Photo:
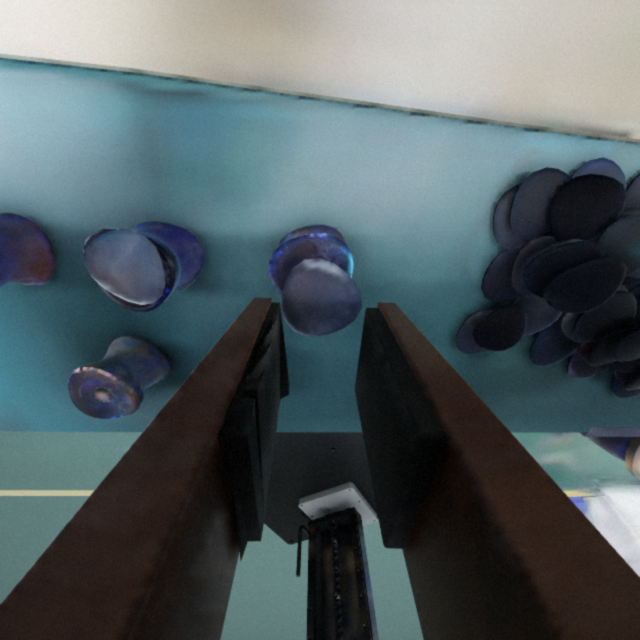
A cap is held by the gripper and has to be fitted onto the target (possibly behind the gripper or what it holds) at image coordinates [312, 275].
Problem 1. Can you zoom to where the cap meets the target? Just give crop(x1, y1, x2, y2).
crop(240, 160, 440, 360)
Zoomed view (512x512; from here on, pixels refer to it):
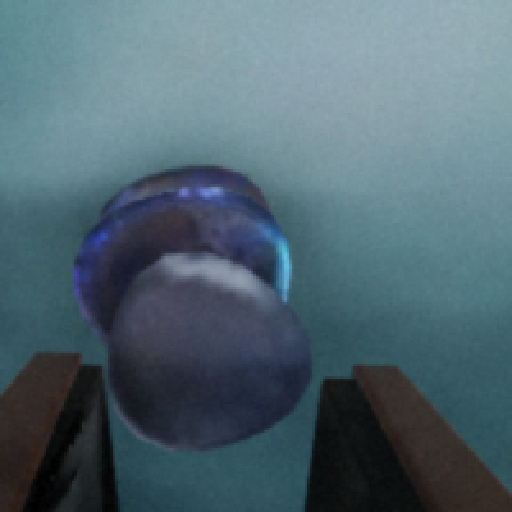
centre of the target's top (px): (185, 296)
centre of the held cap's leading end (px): (204, 357)
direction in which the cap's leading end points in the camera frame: [-0.02, -0.37, 0.93]
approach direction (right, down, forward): [-0.02, -0.44, 0.90]
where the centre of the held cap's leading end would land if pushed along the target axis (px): (203, 330)
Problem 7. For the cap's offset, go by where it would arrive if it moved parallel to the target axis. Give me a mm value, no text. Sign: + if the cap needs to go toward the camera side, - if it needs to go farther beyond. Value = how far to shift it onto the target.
3.7
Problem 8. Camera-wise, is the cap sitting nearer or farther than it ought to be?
farther
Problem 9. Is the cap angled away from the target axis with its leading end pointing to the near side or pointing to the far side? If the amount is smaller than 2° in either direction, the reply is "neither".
far side
